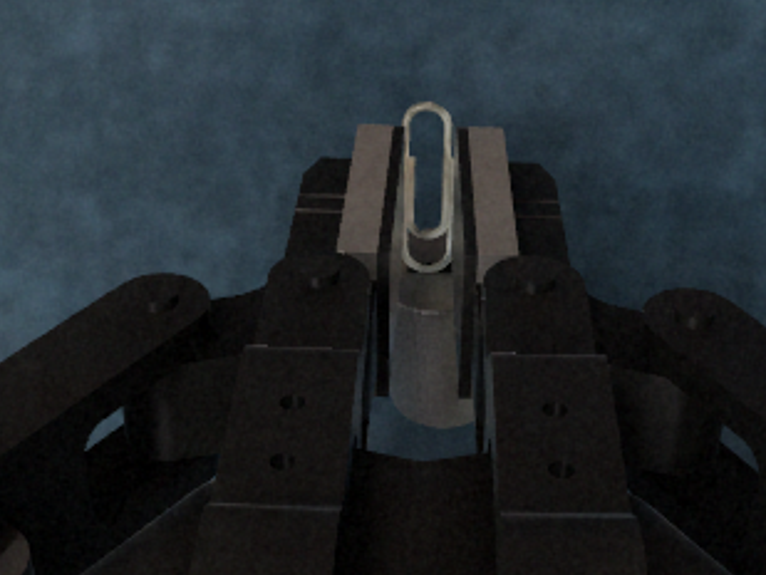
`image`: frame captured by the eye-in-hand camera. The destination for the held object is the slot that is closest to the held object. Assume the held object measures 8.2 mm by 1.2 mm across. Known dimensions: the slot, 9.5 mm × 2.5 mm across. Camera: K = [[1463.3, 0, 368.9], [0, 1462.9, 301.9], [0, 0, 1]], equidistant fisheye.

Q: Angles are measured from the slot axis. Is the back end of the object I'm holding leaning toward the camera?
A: No.
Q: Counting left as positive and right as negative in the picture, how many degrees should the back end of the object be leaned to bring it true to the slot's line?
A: 5°
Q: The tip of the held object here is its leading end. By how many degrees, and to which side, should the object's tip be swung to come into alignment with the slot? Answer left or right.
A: 5 degrees, right
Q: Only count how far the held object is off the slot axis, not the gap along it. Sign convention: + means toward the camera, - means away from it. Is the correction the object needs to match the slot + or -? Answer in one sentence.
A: The correction is -.
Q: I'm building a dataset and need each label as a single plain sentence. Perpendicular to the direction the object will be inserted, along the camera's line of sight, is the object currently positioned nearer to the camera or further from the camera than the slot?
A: It is positioned nearer to the camera.
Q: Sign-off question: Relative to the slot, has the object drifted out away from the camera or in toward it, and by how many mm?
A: In toward the camera, 1.4 mm
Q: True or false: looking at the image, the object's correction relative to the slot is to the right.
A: True
